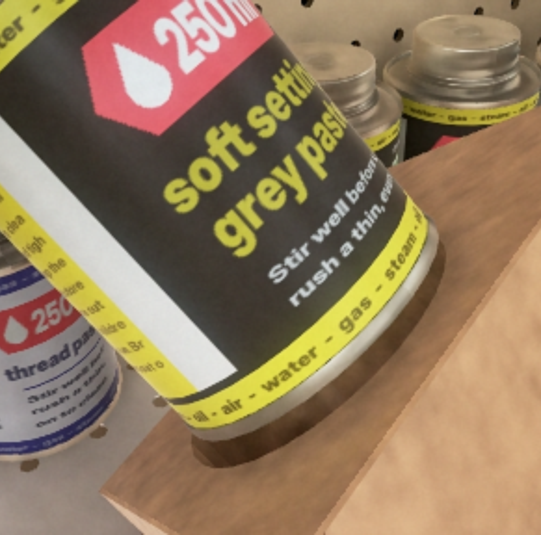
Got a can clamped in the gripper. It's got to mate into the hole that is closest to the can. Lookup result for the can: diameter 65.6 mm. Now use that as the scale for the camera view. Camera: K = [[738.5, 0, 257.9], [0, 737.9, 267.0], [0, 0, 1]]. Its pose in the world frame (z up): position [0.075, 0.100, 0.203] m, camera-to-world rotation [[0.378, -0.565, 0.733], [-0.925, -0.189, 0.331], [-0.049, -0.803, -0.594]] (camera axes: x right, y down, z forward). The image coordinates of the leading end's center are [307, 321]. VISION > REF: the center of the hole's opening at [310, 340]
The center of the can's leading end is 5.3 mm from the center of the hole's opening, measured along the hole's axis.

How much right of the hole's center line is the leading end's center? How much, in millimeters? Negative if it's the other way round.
+2.2
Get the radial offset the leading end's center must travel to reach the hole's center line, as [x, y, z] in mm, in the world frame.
[2.0, 3.6, -3.2]
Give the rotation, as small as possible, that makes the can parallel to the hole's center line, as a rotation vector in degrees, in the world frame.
[0, 0, 0]
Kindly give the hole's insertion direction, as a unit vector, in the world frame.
[0.00, -0.67, -0.74]
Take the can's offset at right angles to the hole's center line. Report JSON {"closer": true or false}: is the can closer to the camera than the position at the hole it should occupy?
{"closer": true}
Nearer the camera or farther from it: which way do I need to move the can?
Farther from it.
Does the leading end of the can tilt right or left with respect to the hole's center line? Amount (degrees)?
1° left
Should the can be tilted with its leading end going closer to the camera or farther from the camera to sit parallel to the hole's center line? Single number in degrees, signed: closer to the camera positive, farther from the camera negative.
0
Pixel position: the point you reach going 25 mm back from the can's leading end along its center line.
[229, 232]
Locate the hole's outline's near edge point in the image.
[356, 392]
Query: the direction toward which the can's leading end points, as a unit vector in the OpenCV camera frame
[0.65, 0.73, 0.21]
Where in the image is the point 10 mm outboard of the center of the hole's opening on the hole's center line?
[281, 307]
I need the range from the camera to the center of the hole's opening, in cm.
16.1 cm
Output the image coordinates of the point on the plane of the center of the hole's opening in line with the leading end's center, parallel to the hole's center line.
[323, 338]
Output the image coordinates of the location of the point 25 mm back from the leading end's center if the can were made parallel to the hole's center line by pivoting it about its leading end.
[228, 233]
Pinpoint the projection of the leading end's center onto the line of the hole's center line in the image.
[295, 323]
